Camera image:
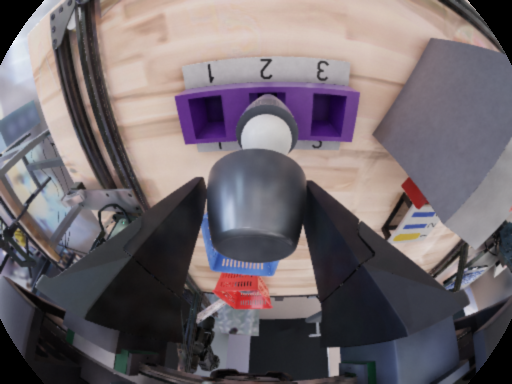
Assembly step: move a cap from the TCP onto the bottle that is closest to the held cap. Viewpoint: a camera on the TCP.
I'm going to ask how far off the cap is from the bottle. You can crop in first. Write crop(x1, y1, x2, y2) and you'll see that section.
crop(140, 110, 310, 280)
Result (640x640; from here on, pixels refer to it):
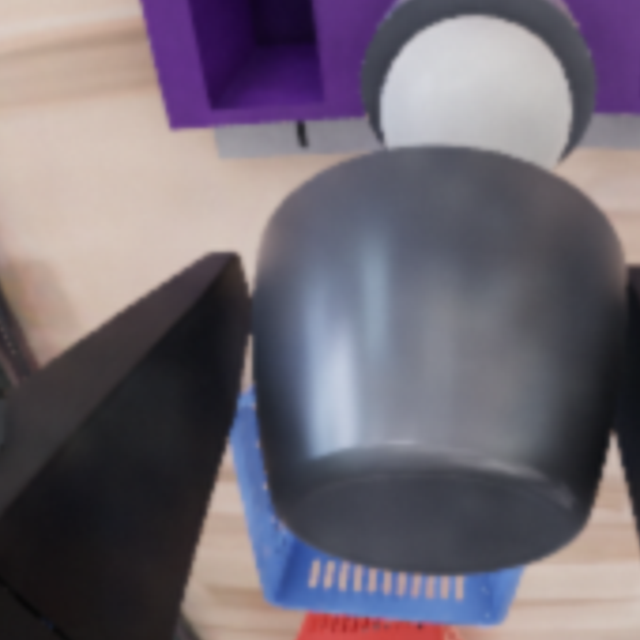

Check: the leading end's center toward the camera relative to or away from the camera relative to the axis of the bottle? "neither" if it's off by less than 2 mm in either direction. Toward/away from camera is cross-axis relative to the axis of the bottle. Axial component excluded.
neither

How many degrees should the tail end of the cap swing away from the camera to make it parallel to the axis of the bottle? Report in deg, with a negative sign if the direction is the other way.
-10.7

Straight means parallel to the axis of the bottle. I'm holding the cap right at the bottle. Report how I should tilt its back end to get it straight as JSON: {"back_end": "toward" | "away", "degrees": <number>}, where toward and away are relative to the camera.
{"back_end": "toward", "degrees": 10.7}
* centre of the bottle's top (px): [475, 154]
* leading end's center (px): [440, 288]
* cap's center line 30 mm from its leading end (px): [431, 520]
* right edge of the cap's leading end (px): [622, 293]
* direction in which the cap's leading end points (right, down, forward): [0.03, -0.78, 0.63]
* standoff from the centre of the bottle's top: 33.1 mm
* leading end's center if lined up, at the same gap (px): [474, 286]
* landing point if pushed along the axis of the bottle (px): [449, 157]
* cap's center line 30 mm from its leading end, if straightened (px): [427, 492]
